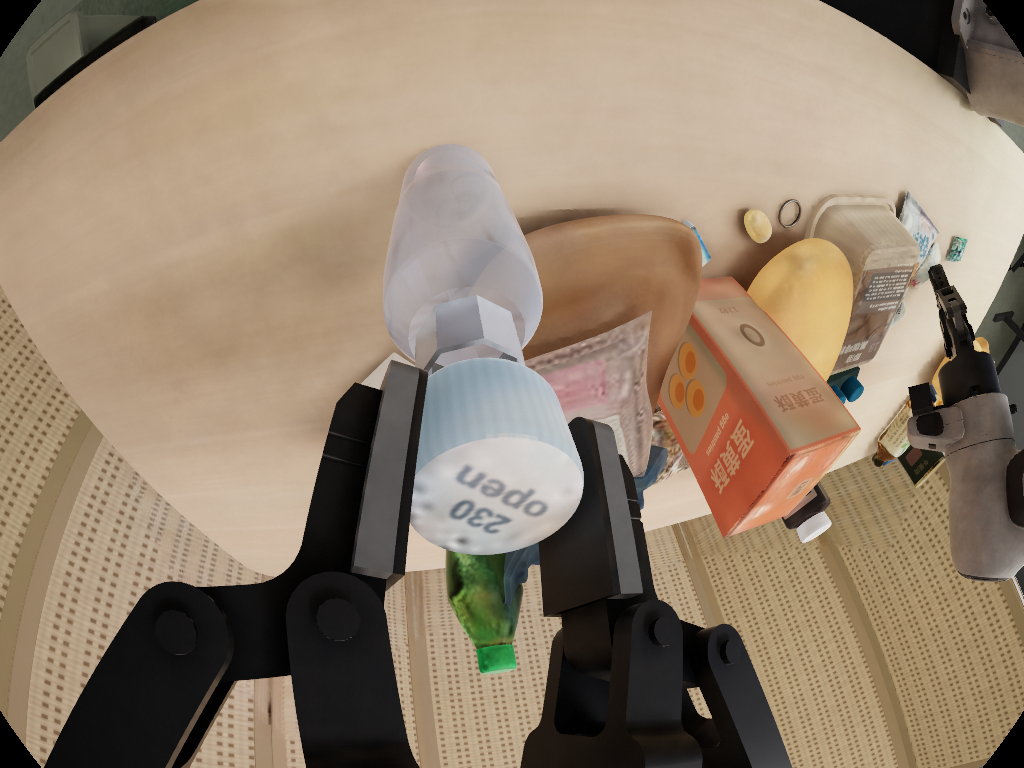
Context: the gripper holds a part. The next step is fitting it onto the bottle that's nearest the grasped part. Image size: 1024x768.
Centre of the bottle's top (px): (473, 384)
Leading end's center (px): (481, 425)
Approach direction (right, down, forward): [-0.16, -0.69, 0.71]
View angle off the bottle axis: 44°
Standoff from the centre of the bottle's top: 16 mm
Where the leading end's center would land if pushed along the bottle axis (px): (473, 373)
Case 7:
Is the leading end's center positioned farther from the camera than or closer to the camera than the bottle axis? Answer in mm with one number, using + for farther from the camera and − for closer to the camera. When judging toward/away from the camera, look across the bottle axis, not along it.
-4
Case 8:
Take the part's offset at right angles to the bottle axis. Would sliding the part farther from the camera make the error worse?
No
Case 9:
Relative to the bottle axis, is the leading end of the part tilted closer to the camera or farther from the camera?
Farther
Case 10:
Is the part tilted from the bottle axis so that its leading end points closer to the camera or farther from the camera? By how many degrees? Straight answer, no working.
11° farther
